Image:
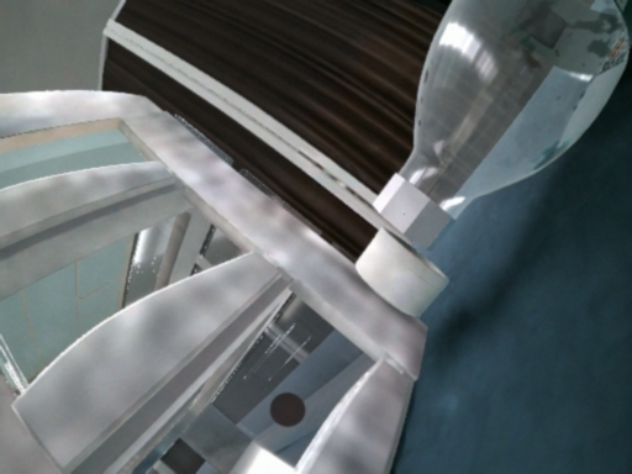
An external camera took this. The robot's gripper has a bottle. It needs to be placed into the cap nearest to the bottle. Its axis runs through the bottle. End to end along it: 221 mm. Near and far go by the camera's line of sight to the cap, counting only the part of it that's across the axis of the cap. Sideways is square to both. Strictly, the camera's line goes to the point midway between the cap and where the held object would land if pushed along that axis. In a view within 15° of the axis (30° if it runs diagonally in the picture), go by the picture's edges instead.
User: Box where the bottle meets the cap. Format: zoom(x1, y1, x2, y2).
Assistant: zoom(260, 0, 560, 300)
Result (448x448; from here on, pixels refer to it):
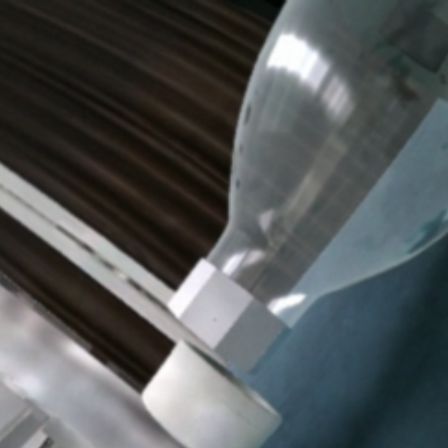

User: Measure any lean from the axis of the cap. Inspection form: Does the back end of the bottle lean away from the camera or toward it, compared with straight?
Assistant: The back end leans 4° toward the camera.

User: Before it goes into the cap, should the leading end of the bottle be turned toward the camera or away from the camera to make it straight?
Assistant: toward

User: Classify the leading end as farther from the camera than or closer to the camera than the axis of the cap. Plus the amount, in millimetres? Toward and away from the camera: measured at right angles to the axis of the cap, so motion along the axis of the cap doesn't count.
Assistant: Can't tell exactly from this view: probably between 21.0 mm closer and 3.0 mm farther. I'd look again from closer, or from another side.

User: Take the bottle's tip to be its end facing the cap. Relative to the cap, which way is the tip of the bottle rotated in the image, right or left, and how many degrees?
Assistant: Left, 2 degrees
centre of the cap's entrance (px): (233,378)
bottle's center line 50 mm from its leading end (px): (338,173)
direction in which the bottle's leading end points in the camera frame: [-0.57, 0.77, 0.28]
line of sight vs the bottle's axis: 84 degrees
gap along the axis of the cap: 4.2 mm
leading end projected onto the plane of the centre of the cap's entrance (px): (200,355)
